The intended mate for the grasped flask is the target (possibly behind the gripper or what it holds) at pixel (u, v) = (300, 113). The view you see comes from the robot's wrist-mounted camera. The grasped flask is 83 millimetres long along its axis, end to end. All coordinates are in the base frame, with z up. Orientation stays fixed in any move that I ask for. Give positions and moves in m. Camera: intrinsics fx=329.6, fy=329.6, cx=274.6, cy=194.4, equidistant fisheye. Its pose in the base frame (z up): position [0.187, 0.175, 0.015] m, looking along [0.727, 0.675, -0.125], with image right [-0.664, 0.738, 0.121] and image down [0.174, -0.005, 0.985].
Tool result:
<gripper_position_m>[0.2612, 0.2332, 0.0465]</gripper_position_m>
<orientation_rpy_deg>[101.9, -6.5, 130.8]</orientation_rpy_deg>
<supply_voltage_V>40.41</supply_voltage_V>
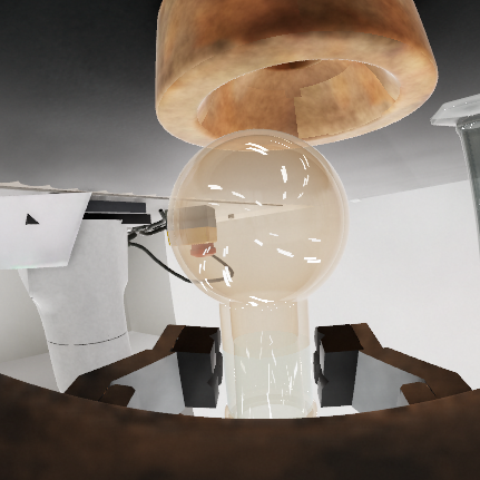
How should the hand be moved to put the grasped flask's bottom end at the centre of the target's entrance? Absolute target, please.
[0.2503, 0.2412, 0.0429]
